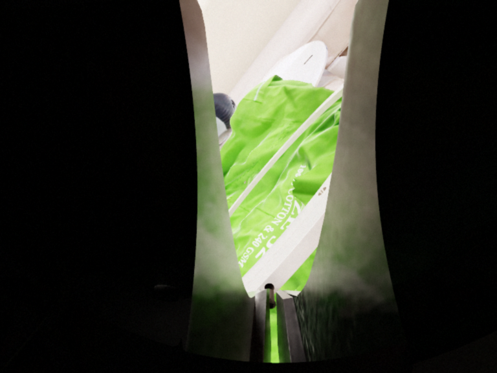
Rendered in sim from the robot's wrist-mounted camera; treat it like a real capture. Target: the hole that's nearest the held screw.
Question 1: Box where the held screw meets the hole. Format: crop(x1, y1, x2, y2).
crop(210, 230, 310, 330)
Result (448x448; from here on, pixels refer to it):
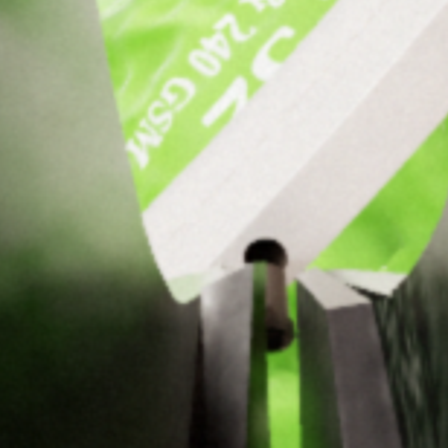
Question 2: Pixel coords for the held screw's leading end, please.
(264, 276)
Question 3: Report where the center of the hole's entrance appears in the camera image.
(265, 258)
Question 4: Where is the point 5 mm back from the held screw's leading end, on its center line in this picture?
(268, 322)
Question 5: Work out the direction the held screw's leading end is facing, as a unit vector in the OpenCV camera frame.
[-0.01, -0.54, 0.84]
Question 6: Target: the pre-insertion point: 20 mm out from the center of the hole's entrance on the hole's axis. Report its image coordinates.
(273, 388)
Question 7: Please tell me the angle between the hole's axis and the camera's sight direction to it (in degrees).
31 degrees
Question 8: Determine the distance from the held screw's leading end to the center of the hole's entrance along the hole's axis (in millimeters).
2 mm
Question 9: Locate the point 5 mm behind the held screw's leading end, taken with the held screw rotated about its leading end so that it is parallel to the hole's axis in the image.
(266, 306)
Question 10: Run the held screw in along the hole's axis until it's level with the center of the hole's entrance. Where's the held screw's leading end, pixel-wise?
(264, 265)
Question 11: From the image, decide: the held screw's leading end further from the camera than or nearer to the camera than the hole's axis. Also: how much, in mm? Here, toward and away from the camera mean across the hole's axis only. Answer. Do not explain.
further, 1 mm
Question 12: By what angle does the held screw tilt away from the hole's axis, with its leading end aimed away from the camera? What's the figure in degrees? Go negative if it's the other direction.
-22
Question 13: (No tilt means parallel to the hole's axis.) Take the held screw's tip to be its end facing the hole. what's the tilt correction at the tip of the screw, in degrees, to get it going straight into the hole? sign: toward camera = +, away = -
-22°
